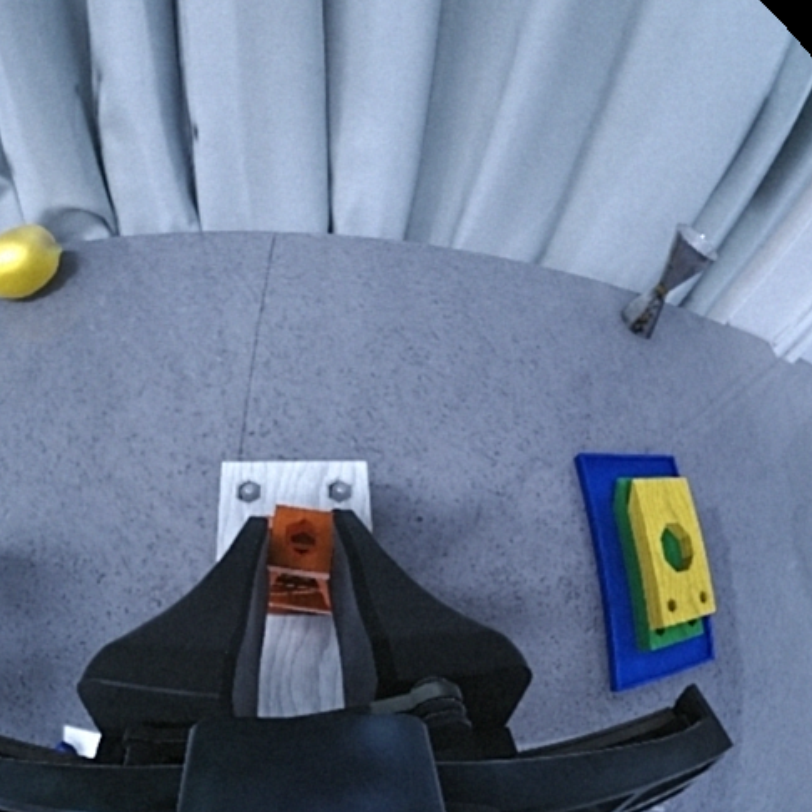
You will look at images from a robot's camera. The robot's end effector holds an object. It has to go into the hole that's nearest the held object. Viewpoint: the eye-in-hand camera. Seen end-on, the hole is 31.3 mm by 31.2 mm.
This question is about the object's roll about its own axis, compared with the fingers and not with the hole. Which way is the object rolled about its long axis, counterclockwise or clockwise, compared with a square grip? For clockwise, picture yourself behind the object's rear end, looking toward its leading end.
Clockwise
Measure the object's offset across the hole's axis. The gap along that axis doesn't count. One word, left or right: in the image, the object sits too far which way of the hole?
right
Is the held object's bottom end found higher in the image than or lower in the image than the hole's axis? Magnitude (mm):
0.4 mm higher
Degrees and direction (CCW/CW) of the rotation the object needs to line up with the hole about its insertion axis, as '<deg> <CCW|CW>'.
9 CCW
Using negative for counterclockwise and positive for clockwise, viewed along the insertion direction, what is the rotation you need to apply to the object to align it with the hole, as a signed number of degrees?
-9°
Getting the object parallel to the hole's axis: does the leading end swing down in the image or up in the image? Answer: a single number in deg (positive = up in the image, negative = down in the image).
-1
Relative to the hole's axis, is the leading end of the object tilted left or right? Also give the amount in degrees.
0 degrees
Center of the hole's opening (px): [295, 569]
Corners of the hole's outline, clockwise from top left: [250, 526], [338, 525], [342, 613], [249, 614]
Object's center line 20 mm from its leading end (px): [301, 555]
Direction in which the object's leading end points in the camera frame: [-0.03, 0.40, 0.92]
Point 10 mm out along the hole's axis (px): [295, 563]
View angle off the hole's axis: 12 degrees
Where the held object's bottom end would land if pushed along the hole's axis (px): [300, 568]
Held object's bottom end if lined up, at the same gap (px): [295, 568]
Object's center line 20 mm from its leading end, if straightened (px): [301, 553]
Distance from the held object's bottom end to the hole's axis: 2.1 mm
